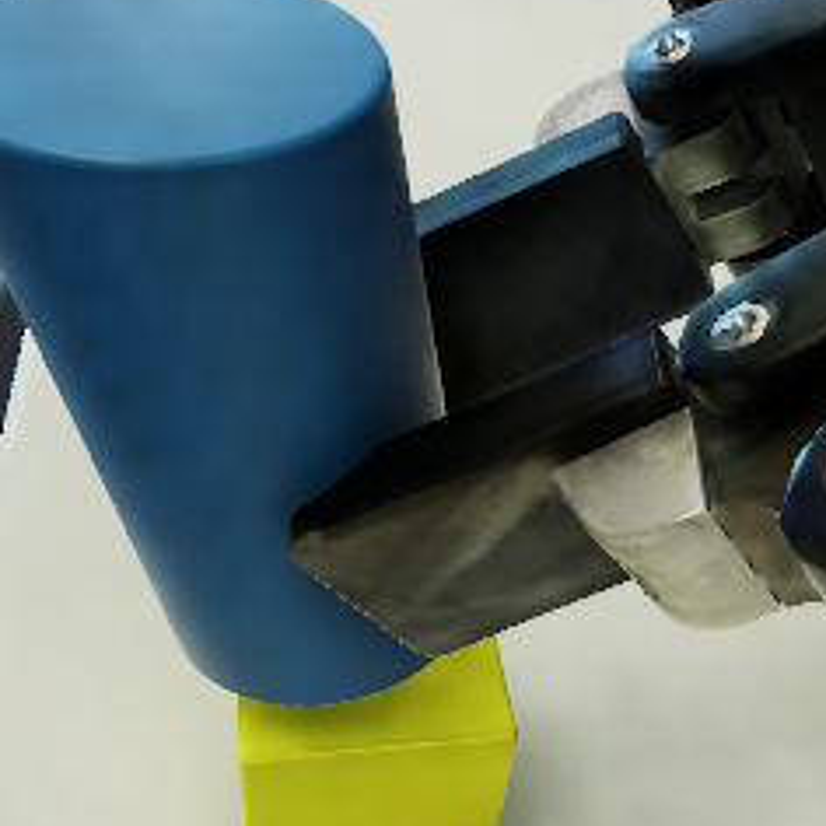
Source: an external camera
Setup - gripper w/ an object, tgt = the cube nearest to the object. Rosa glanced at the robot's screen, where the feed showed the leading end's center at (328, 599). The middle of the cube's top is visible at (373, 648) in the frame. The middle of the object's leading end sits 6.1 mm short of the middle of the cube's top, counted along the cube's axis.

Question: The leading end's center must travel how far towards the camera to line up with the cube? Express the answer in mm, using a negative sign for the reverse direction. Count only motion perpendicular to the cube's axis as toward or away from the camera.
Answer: 1.9
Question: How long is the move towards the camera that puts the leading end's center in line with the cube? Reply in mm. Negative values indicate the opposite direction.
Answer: 1.9
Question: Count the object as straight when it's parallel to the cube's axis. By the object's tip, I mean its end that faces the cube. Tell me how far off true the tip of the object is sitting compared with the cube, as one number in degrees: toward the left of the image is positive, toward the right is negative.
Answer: -10°
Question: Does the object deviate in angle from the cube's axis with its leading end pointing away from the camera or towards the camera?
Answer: Away
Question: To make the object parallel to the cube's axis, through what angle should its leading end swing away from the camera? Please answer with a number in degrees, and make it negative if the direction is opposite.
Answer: -2
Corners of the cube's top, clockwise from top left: (227, 564), (481, 557), (521, 733), (237, 762)
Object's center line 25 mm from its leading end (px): (278, 426)
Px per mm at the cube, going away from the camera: 6.6
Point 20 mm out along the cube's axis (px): (379, 523)
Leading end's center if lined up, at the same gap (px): (375, 613)
